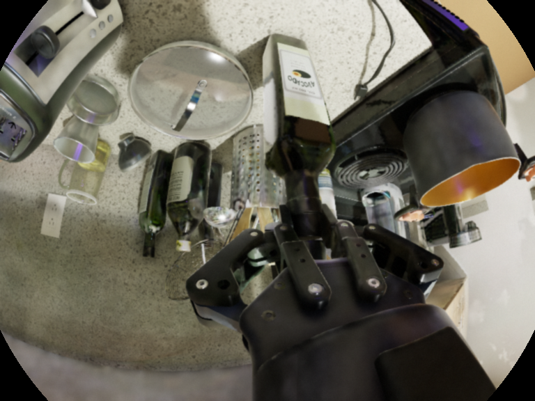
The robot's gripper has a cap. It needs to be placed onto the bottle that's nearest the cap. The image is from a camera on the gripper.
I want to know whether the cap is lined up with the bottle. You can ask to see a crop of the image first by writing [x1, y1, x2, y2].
[250, 180, 350, 280]
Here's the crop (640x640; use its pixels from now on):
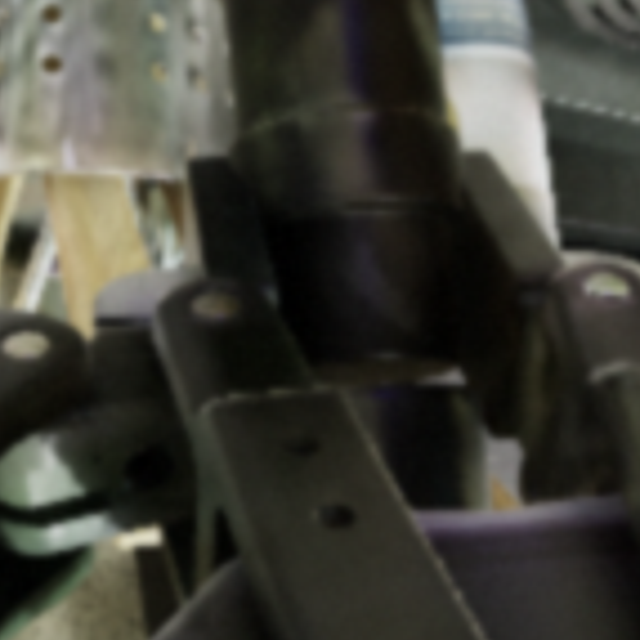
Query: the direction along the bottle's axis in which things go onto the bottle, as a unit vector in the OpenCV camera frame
[-0.02, -0.94, 0.34]
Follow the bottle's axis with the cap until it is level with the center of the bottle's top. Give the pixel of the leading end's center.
(358, 373)
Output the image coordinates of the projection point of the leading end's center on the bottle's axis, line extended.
(361, 402)
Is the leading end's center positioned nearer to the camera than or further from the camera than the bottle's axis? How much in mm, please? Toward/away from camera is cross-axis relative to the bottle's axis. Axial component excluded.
Hard to tell from this view: somewhere between 14.0 mm nearer and 2.0 mm further. I'd look again from closer, or from another side.
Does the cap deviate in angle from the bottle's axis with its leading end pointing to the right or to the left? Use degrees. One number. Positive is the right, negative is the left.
0
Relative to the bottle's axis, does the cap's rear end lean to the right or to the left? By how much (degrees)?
0°
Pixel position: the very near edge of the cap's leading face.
(358, 383)
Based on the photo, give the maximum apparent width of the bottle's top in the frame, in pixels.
199
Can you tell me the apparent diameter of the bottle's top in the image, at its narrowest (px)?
29
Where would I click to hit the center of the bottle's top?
(360, 375)
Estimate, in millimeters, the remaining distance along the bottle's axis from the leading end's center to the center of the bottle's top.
3.3 mm
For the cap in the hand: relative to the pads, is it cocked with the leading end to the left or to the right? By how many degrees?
Can't tell exactly from this view: somewhere between 20° left and 34° right. A closer look or another angle would help.
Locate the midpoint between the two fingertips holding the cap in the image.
(333, 217)
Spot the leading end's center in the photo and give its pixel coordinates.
(360, 400)
